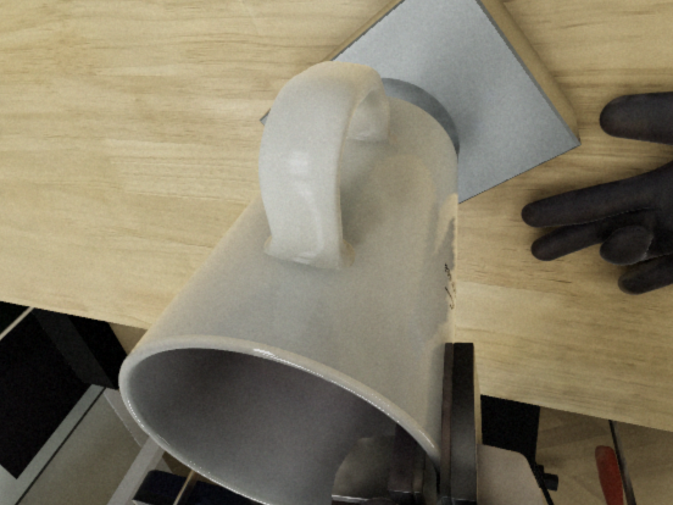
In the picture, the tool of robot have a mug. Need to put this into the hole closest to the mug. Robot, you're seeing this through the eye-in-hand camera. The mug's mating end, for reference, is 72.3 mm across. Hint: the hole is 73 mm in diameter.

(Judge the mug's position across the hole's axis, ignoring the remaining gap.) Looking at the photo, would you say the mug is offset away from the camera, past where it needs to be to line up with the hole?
No
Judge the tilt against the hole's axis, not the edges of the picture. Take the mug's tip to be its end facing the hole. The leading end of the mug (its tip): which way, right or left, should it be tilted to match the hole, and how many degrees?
Right, 2°
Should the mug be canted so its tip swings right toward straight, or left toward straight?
Right
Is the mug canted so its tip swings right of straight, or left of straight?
Left
